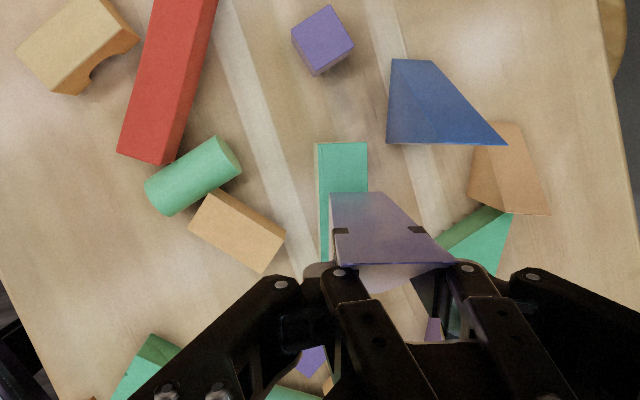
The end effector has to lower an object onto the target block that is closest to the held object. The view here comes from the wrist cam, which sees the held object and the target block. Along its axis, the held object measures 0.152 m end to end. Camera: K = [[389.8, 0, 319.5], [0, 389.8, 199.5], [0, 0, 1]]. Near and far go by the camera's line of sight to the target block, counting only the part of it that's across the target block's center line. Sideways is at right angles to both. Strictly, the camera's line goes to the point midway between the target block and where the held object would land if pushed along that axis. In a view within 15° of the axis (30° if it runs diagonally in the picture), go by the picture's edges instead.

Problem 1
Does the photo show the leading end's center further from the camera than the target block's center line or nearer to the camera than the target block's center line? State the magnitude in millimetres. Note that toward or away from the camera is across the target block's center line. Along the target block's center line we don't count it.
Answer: nearer, 2.2 mm
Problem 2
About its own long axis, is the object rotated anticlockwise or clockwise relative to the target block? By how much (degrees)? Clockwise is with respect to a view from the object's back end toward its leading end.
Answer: clockwise, 1 degree
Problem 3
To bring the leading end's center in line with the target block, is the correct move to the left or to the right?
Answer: left
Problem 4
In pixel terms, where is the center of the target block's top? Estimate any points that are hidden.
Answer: [344, 243]
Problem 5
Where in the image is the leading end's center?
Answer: [354, 243]
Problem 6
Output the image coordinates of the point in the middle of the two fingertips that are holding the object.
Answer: [376, 246]
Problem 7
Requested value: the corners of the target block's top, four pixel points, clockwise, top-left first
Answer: [317, 143], [368, 141], [369, 335], [322, 337]
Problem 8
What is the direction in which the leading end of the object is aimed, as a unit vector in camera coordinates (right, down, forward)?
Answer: [-0.04, -0.17, 0.98]
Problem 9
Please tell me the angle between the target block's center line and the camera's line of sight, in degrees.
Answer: 17 degrees
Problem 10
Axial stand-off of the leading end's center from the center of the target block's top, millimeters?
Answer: Hard to tell from this far: probably 12 to 43 mm. A closer look would help.
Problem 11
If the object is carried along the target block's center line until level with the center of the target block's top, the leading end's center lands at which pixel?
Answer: [351, 237]
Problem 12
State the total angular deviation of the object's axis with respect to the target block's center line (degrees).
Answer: 1 degree
